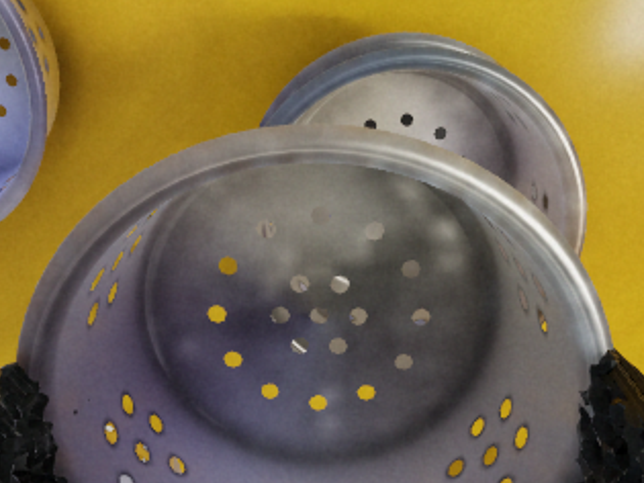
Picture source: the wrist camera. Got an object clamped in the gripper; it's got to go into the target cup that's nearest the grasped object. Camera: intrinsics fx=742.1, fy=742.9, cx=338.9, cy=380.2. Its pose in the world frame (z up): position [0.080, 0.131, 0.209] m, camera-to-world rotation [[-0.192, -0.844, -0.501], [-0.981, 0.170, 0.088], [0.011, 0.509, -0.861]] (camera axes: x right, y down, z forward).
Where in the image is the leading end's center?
(319, 314)

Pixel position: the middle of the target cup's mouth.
(408, 240)

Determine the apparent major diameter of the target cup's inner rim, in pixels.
329

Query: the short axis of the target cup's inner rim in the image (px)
307

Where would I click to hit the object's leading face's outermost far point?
(342, 457)

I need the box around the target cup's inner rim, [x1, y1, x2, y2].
[249, 69, 570, 378]

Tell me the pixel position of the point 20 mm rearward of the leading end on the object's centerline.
(318, 372)

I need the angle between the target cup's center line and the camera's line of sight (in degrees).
20.8

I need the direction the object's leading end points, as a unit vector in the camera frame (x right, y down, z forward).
[-0.02, -0.50, 0.87]

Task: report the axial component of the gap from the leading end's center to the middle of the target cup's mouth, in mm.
36.4

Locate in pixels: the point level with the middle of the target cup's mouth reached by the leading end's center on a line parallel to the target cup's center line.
(321, 239)

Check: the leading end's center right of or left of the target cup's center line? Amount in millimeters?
18.2 mm left

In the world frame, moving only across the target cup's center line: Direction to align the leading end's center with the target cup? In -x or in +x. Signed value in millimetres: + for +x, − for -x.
-3.9

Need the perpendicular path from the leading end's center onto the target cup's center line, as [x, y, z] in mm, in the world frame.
[-3.9, -17.9, 0.0]

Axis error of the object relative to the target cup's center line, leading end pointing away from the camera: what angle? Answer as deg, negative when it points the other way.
0.8

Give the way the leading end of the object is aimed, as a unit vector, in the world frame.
[-0.01, 0.01, -1.00]

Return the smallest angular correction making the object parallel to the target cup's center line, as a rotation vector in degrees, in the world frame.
[-1, -1, 0]

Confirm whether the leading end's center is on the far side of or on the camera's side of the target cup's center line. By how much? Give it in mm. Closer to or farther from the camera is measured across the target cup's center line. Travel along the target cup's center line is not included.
2.8 mm to the camera's side
